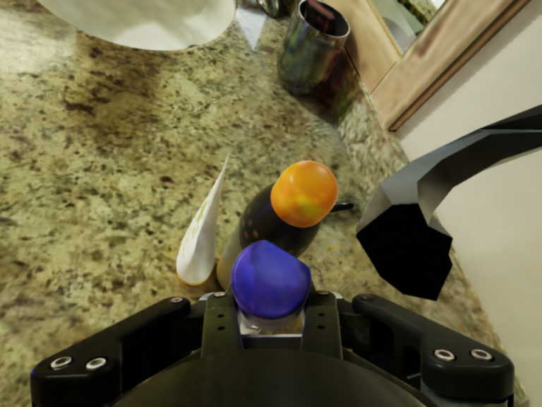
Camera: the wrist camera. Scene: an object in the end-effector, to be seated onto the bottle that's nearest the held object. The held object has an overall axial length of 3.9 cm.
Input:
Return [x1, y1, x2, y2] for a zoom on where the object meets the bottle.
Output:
[210, 220, 350, 360]
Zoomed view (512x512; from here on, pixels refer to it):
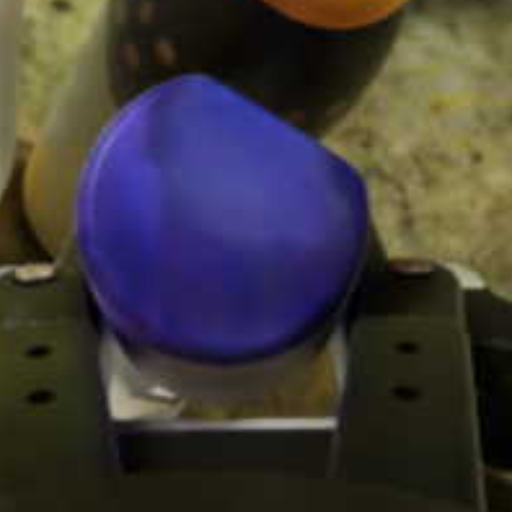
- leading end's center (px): [223, 273]
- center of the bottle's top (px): [160, 331]
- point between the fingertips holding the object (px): [224, 251]
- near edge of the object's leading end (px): [114, 338]
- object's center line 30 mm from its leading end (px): [223, 222]
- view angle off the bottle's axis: 17°
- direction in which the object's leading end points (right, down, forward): [0.00, 0.48, 0.88]
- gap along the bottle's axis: 34.3 mm
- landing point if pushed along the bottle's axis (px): [160, 309]
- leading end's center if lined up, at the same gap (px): [224, 299]
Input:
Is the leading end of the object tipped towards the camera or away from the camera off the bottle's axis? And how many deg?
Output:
away, 16°
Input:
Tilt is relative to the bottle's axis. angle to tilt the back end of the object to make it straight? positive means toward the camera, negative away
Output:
-16°
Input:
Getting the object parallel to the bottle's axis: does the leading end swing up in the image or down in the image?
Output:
up
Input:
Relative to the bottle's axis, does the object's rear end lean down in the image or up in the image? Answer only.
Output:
up
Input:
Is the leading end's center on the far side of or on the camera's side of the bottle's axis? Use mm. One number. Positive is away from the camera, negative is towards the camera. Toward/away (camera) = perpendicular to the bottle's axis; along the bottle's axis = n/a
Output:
+1.5
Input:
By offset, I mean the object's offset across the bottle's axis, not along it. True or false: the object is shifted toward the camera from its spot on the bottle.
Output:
False
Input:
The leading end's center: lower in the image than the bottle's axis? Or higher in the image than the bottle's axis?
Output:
higher
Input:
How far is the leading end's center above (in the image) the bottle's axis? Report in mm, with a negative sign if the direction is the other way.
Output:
+3.2
